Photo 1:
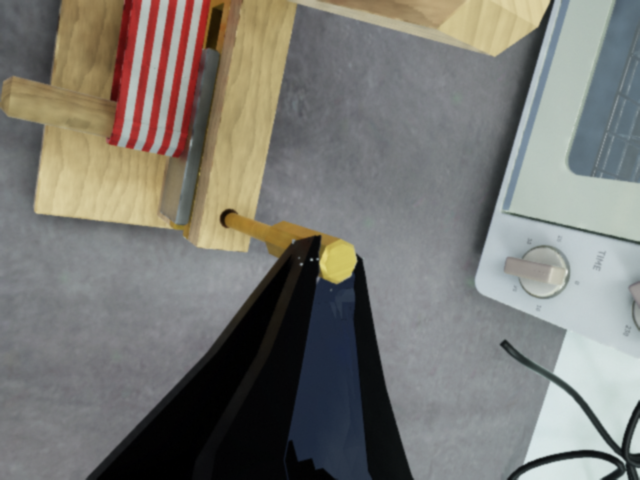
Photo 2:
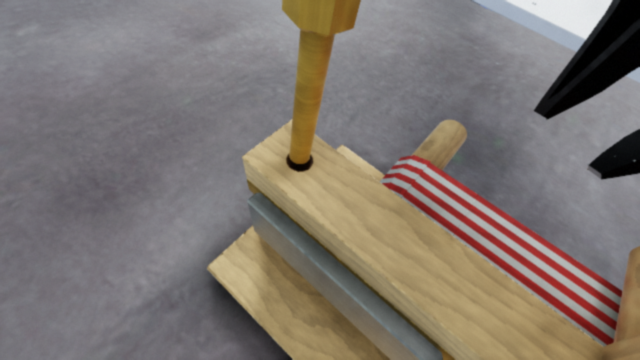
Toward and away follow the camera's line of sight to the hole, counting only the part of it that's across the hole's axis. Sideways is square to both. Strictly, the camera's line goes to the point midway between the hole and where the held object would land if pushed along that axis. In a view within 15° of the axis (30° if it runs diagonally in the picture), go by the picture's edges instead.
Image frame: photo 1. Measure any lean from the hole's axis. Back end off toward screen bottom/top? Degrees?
Toward screen top, 3.1°

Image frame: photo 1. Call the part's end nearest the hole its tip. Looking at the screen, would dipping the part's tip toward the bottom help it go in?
No

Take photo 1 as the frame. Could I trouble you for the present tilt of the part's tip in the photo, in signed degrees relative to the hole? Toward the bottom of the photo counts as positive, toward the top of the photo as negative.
+3.1°
